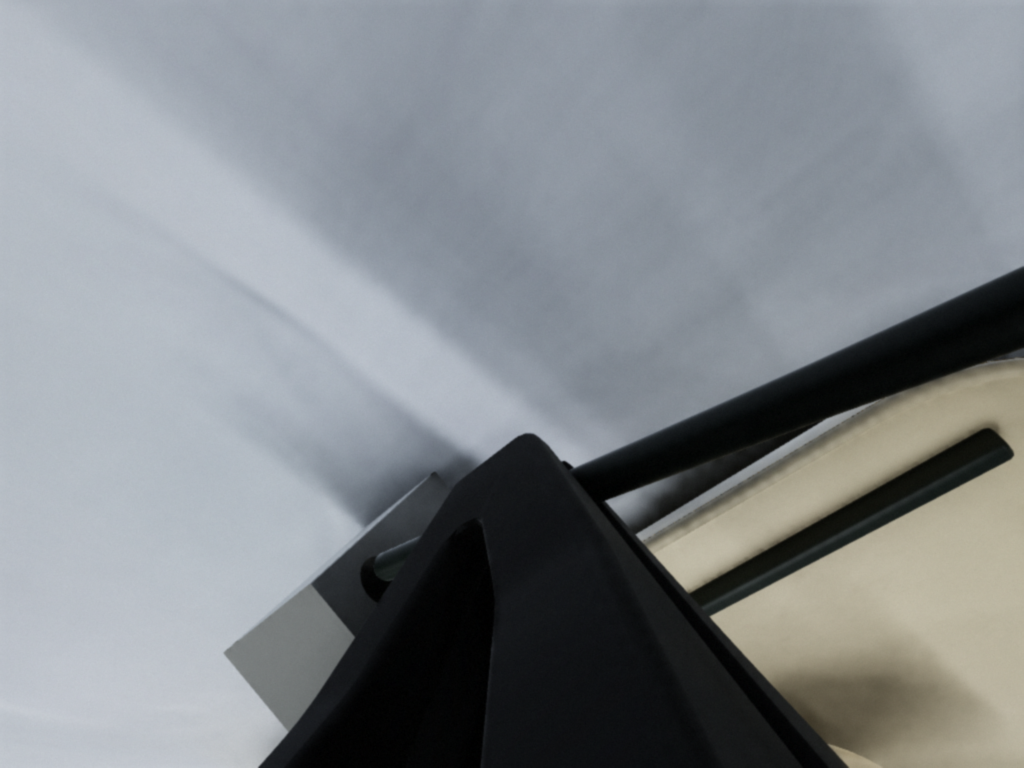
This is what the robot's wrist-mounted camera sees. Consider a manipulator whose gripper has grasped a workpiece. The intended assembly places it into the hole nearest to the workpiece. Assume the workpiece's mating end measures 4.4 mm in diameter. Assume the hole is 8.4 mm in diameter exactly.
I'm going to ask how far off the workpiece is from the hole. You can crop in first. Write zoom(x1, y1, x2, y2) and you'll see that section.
zoom(270, 490, 420, 640)
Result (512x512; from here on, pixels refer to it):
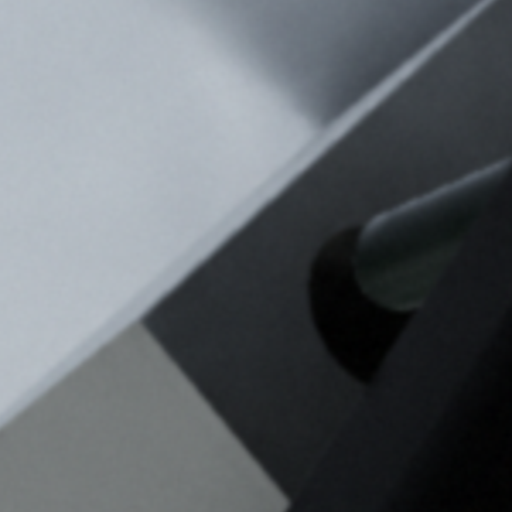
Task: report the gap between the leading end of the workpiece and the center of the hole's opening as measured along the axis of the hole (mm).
5 mm
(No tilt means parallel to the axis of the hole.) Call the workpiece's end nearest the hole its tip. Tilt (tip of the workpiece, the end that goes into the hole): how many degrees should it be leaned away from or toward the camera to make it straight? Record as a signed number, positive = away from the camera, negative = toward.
-12°
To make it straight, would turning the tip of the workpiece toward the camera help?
Yes
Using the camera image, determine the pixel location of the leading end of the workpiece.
[385, 265]
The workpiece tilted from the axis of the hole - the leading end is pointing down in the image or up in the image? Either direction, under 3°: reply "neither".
up
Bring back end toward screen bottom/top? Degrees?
Toward screen top, 9°
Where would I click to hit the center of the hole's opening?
[382, 308]
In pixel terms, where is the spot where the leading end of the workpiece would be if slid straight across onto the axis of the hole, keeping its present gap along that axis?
[445, 261]
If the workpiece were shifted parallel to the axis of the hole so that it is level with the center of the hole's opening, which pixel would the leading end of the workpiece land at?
[321, 313]
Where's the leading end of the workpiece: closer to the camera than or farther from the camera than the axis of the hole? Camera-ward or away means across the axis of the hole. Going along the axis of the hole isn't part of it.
closer
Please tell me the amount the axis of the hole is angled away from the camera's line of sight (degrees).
45°
